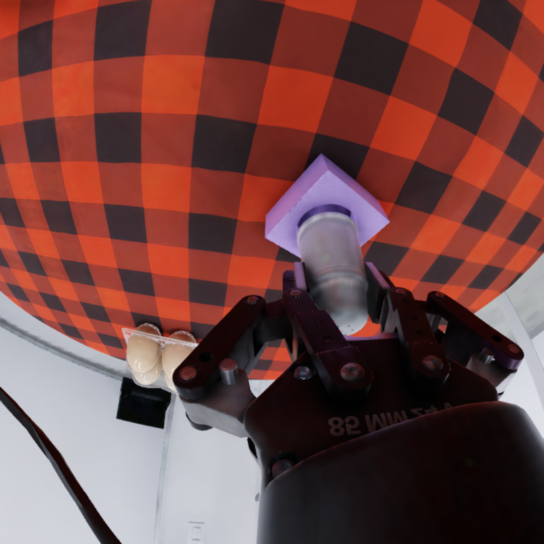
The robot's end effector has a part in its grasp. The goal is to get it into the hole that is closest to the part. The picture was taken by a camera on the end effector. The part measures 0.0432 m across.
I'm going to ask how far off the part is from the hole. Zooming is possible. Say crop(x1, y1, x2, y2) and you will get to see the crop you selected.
crop(220, 170, 420, 370)
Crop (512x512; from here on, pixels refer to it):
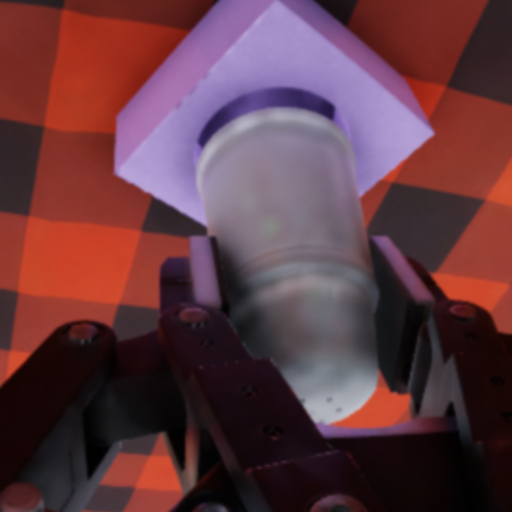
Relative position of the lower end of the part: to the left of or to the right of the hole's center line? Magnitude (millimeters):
0 mm
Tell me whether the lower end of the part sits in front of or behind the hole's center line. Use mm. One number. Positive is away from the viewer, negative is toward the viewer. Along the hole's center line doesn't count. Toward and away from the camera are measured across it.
0
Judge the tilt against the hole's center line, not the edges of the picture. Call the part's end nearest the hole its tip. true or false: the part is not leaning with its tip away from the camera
true
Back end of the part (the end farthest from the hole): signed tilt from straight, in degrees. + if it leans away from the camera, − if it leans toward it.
4°
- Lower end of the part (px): [275, 168]
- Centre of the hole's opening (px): [273, 155]
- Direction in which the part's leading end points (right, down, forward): [0.02, -0.76, 0.64]
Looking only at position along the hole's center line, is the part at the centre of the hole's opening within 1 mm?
No
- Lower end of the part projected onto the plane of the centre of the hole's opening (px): [272, 156]
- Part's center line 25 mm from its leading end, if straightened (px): [290, 232]
